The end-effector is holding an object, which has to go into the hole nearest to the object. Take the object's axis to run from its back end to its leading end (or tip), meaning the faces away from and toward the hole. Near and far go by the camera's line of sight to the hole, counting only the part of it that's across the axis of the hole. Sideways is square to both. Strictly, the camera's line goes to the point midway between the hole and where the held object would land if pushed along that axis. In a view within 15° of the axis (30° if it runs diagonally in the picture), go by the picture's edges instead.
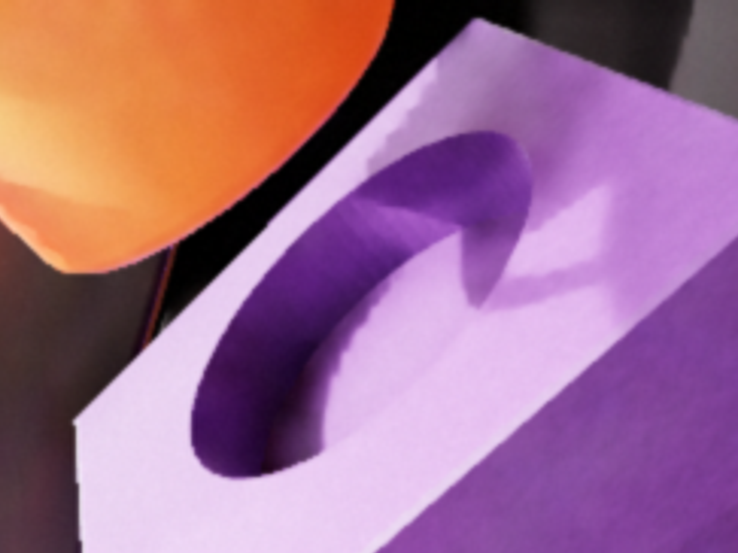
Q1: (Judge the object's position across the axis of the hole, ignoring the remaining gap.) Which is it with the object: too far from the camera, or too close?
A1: Too far from the camera, 12 mm.
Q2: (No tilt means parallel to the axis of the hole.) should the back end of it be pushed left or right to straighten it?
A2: left
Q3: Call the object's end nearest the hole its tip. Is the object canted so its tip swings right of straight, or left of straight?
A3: Left
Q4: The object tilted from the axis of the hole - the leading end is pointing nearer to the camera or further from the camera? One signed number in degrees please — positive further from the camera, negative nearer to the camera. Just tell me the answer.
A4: +3
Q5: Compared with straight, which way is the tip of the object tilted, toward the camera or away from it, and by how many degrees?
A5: Away from the camera, 3°
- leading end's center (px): (217, 127)
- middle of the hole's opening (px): (344, 299)
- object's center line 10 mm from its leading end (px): (167, 59)
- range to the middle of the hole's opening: 14.4 cm
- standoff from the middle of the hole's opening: 24 mm
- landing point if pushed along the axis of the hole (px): (337, 258)
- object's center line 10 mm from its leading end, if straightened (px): (160, 65)
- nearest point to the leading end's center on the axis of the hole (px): (217, 162)
